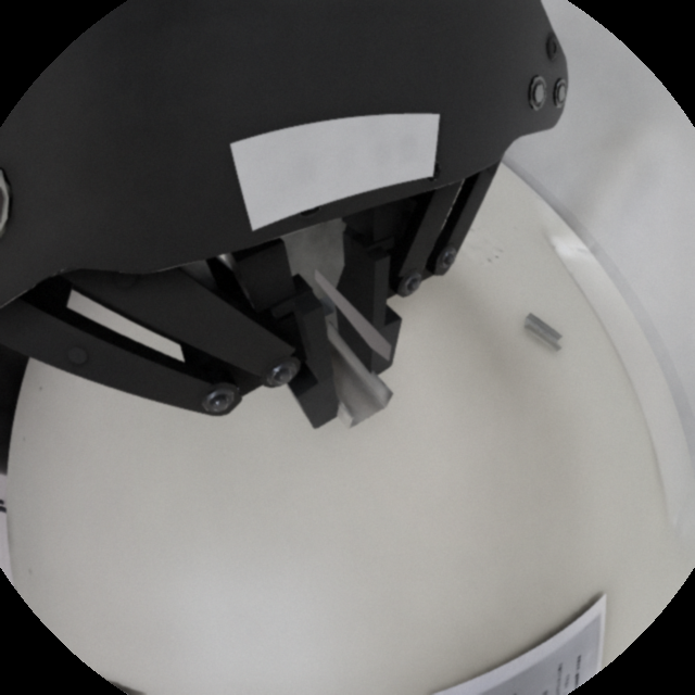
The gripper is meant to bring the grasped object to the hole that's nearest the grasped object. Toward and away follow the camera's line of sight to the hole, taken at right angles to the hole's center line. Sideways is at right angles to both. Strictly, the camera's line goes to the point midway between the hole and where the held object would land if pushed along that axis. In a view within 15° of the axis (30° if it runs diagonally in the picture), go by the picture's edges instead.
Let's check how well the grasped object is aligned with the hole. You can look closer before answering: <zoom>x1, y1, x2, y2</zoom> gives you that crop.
<zoom>220, 260, 410, 450</zoom>
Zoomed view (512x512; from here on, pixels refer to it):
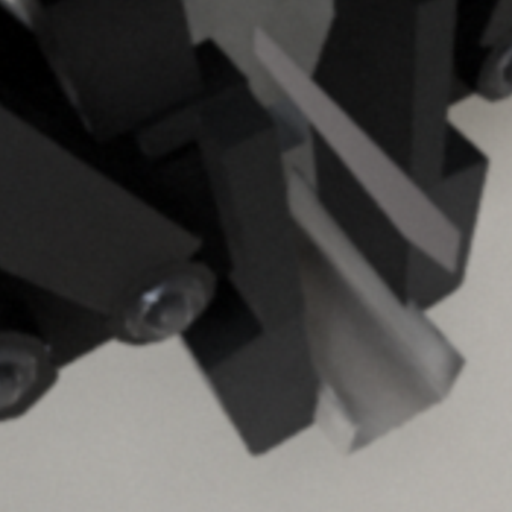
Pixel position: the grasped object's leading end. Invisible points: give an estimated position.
(242,206)
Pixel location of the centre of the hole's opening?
(257,138)
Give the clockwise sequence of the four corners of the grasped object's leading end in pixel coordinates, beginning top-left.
(189,204), (295,166), (288,208), (188,247)
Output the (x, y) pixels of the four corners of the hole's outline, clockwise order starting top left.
(199,134), (304,90), (308,141), (209,185)
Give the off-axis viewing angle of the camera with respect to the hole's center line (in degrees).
44
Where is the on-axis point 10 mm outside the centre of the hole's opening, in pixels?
(304,184)
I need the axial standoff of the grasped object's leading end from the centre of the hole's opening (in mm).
8.1
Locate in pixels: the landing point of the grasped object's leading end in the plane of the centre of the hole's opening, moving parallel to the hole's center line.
(206,166)
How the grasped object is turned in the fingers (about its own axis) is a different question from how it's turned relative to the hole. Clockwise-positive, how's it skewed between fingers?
+13°
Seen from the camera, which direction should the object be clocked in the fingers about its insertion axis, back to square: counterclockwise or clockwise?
counterclockwise
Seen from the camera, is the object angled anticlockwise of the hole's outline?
No
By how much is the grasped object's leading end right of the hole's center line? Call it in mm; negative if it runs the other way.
-6.3
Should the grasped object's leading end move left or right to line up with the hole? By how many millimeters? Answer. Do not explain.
6.3 mm right
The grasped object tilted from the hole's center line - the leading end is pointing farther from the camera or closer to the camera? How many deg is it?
7 deg closer
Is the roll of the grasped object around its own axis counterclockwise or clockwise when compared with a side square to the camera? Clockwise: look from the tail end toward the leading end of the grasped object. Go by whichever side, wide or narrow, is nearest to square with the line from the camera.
Clockwise
